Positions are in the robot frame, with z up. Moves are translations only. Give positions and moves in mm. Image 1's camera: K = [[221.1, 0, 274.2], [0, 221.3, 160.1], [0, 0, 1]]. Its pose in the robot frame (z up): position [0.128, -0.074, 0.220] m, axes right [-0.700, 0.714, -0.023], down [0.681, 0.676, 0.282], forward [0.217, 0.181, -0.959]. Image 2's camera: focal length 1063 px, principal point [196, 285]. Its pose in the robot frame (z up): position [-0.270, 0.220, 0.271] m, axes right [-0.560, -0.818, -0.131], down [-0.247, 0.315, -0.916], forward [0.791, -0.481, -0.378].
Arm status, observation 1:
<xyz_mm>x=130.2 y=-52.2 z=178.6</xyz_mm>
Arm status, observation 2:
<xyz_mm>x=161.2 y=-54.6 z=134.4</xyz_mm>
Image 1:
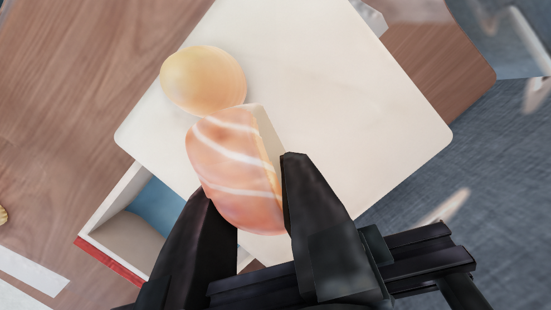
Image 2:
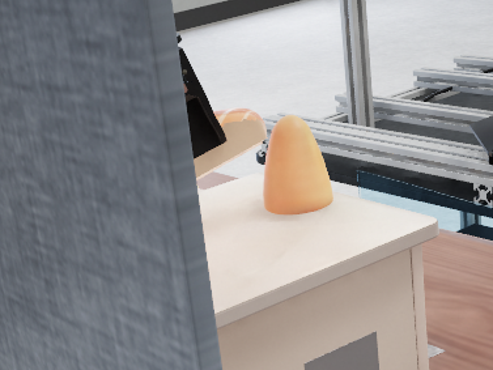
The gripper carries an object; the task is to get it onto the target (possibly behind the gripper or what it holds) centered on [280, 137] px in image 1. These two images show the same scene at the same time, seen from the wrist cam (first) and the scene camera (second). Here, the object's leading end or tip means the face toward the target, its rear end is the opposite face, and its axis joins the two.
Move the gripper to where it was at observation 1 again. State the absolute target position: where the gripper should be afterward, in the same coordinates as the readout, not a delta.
x=130.2 y=-52.2 z=178.6
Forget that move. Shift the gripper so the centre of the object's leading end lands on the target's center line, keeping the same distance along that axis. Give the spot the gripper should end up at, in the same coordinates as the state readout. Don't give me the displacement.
x=151.3 y=-49.4 z=134.4
